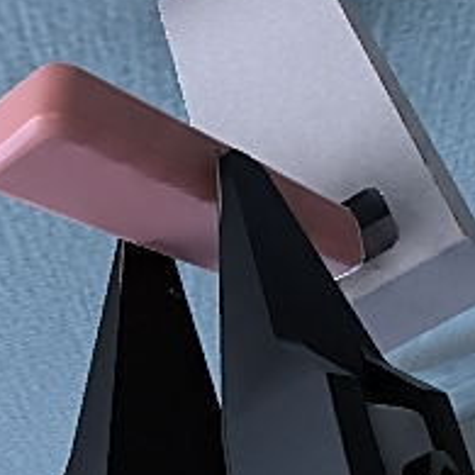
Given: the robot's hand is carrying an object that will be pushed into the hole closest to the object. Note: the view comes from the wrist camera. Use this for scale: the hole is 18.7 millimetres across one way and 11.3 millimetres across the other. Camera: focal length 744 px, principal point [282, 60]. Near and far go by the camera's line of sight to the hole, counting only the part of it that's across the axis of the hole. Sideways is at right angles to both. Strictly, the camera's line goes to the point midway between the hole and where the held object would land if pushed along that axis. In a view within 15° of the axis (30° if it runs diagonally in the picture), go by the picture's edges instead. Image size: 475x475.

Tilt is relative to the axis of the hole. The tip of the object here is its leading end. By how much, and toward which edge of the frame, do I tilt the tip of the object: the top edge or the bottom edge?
7.6° toward the bottom edge
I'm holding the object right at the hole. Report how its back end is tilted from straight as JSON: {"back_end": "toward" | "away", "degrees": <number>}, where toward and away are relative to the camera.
{"back_end": "away", "degrees": 9.3}
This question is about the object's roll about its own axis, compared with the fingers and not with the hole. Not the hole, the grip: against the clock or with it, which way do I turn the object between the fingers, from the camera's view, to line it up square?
against
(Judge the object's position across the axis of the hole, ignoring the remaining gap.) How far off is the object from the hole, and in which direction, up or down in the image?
3.8 mm down
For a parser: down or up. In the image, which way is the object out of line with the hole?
down
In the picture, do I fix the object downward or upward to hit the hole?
Fix it upward in the picture.
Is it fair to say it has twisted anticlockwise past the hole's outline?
No
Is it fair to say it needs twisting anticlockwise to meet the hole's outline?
Yes
